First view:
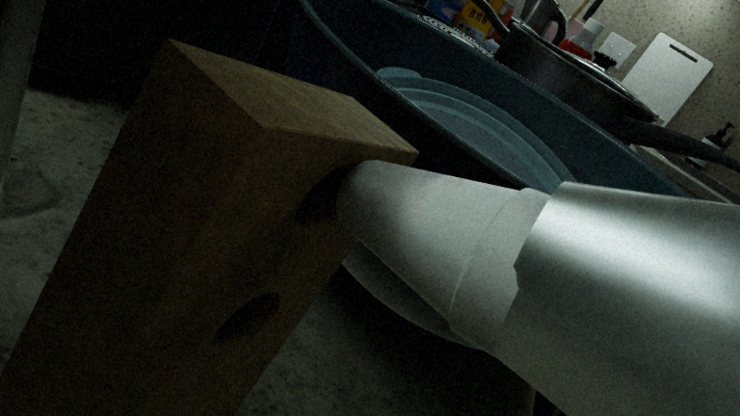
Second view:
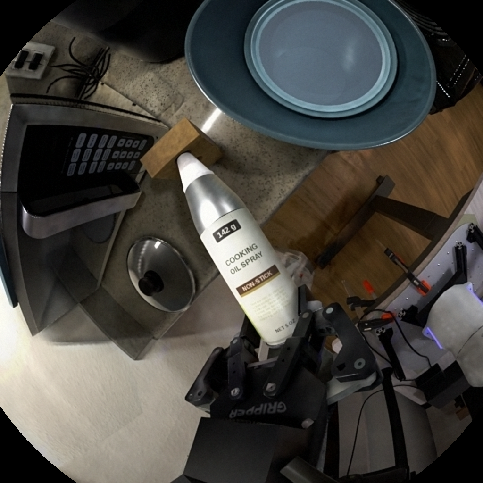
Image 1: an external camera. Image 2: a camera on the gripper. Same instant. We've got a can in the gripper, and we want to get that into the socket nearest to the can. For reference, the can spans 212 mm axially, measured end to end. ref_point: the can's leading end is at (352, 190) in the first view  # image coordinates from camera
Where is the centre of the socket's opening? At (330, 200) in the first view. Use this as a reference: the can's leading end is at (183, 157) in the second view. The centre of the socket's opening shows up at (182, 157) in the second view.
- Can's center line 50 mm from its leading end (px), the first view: (548, 282)
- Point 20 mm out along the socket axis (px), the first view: (387, 253)
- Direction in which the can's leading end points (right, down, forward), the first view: [-0.81, -0.39, 0.44]
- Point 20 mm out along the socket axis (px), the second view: (192, 169)
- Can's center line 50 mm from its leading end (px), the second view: (203, 190)
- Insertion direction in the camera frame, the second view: [-0.59, -0.80, -0.13]
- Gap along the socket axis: 3 mm
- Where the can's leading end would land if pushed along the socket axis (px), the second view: (182, 155)
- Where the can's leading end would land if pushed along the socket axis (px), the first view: (345, 183)
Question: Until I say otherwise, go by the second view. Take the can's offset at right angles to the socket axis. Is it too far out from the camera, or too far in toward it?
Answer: Too far in toward the camera, 5 mm.
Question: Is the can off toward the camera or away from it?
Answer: toward
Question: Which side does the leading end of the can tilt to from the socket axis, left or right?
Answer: Right
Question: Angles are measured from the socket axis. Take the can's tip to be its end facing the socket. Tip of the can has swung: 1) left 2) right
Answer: 2
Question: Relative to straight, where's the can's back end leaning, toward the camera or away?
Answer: It's leaning toward the camera.
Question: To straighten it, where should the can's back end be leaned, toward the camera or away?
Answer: It should be leaned away from the camera.
